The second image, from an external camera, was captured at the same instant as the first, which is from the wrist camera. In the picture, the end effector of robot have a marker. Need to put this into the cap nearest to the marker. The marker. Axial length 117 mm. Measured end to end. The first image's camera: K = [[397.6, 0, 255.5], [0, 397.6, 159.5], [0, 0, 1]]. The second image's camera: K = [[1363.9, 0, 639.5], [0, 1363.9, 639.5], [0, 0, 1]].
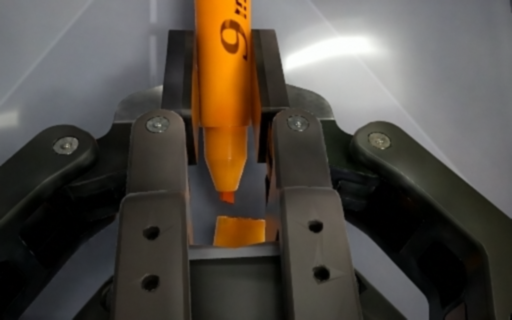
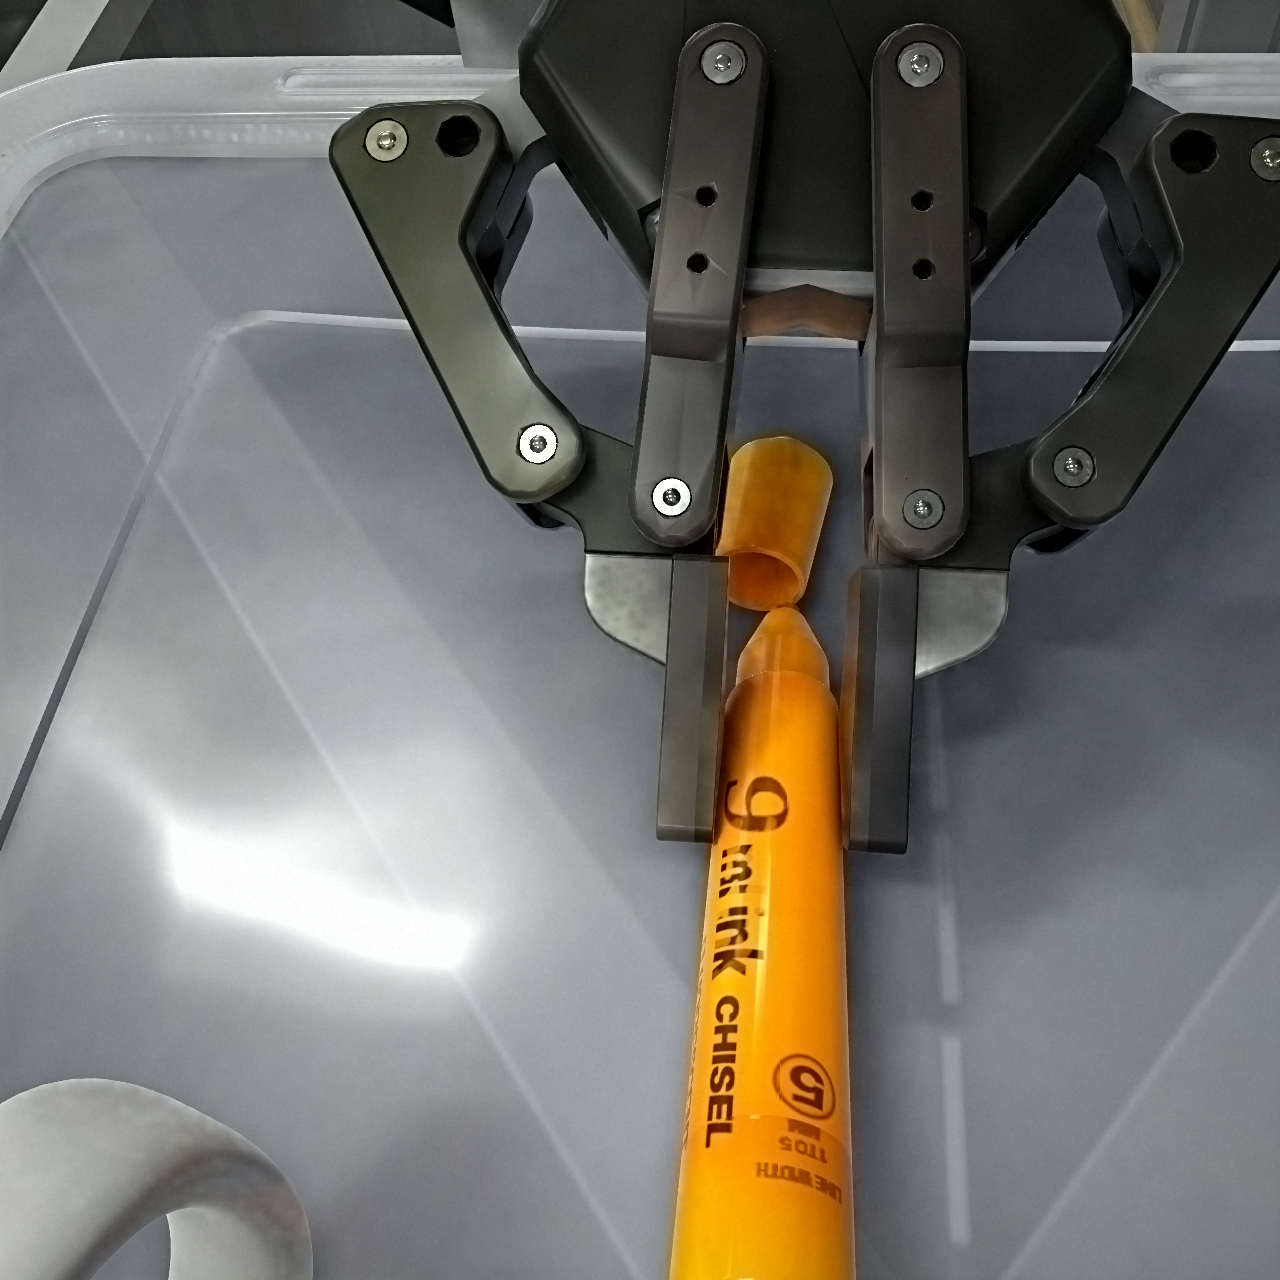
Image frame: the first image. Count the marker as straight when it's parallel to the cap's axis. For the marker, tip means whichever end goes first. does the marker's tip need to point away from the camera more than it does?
no
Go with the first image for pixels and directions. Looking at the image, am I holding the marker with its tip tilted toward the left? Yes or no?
No
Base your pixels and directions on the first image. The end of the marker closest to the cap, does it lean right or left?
It leans right.
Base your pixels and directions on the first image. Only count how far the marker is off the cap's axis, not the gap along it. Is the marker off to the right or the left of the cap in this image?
The left
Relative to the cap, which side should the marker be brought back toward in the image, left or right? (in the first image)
Right
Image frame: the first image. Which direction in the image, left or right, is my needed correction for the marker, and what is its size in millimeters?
Right, 4.8 mm
